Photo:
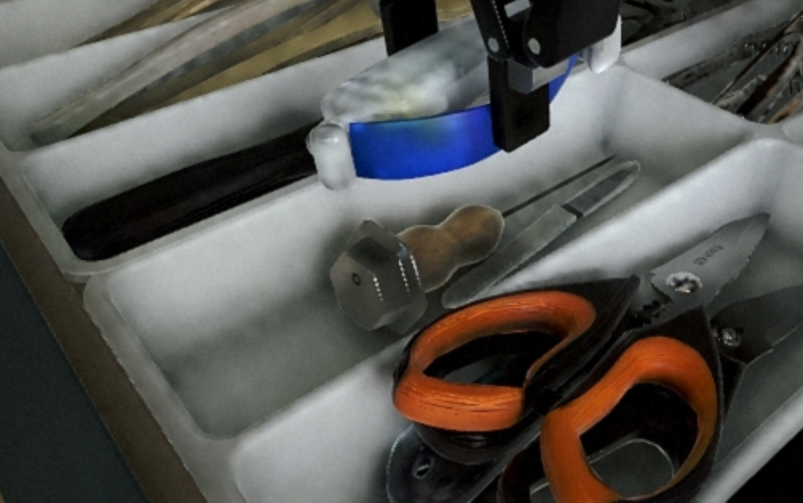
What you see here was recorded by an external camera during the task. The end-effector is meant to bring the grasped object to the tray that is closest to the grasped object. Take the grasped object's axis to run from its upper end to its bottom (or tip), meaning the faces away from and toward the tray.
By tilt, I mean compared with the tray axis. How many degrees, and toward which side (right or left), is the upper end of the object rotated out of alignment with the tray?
7° to the left
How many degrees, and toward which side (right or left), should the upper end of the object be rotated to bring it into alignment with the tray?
7° to the right
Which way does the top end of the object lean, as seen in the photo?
Left
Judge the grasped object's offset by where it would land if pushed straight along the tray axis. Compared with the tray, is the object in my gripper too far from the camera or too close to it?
It's too far from the camera.
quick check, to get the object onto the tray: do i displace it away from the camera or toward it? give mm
toward the camera, 10.5 mm
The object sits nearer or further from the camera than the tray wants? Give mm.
Further, 10.5 mm.
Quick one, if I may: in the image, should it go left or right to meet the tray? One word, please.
left
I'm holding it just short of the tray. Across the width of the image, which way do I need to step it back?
To the left.
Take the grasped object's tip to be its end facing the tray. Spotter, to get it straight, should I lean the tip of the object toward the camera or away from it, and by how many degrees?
Toward the camera, 5°
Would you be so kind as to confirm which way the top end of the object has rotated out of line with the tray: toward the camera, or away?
Toward
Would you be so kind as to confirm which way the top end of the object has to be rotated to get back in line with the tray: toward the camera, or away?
Away
